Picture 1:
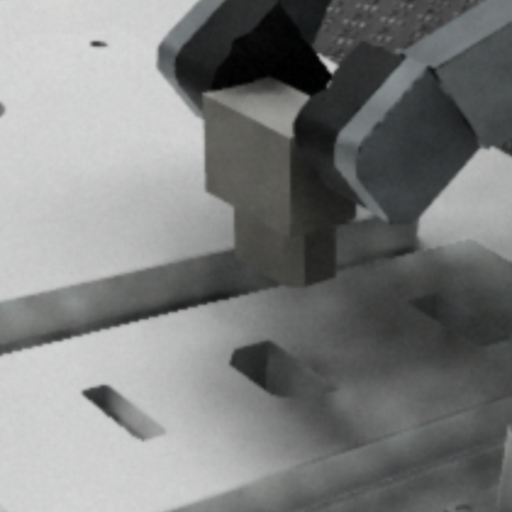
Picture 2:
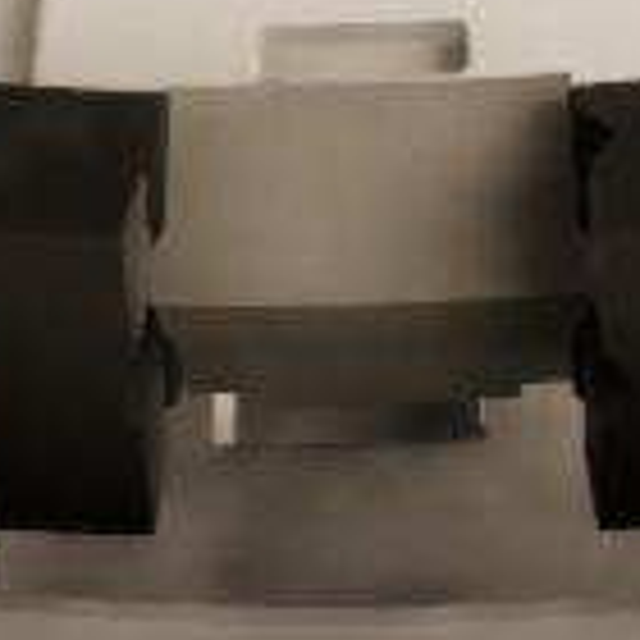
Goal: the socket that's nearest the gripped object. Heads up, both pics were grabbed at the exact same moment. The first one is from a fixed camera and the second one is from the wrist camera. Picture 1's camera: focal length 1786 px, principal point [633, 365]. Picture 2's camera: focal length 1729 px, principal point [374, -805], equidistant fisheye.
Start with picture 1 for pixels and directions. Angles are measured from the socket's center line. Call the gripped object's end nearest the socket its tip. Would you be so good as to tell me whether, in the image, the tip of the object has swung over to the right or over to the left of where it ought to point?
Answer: It has swung 4° over to the right.
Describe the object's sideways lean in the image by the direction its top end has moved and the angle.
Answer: Left, 4°
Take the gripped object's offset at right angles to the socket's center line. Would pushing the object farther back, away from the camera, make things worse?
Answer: Yes
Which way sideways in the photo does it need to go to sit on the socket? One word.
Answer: right
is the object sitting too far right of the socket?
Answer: no
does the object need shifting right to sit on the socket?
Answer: yes
